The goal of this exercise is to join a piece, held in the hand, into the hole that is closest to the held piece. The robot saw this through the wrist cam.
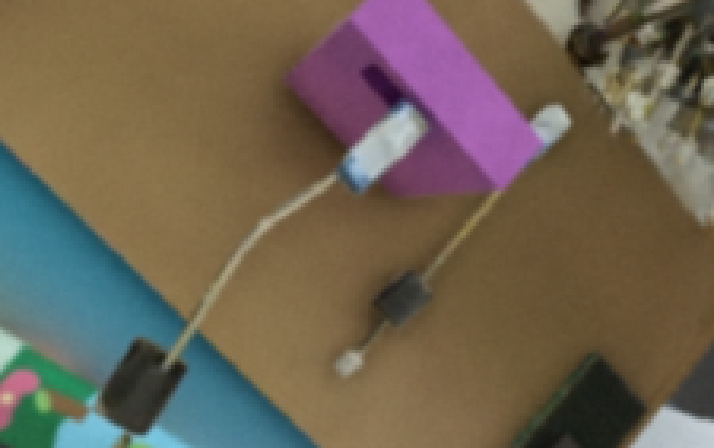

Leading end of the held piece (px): (412, 115)
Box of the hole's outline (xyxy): [357, 61, 415, 114]
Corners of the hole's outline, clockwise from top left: (357, 72), (374, 61), (415, 107), (395, 114)
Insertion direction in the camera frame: [0.66, -0.73, 0.15]
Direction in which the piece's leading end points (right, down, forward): [0.66, -0.74, 0.16]
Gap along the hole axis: 2.0 mm
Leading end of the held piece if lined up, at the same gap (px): (381, 94)
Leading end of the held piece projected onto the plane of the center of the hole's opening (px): (416, 110)

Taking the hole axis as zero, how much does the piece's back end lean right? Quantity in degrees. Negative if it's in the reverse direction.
0

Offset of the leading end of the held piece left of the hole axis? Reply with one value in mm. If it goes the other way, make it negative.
-11.1

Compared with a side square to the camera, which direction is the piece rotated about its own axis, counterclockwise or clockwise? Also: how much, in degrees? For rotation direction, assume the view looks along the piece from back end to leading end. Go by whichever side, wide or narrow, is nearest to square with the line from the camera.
Can't tell exactly from this view: somewhere between 19° clockwise and 18° counterclockwise. A closer look or another angle would help.

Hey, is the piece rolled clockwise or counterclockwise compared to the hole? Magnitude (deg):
Can't tell exactly from this view: probably between 17° clockwise and 20° counterclockwise. A closer look or another angle would help.

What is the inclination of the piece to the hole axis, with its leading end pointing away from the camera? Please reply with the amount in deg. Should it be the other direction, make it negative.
1

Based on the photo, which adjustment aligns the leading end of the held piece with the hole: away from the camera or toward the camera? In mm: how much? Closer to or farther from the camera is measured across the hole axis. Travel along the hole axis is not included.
Can't tell exactly from this view: somewhere between 4.0 mm toward and 7.0 mm away. I'd look again from closer, or from another side.
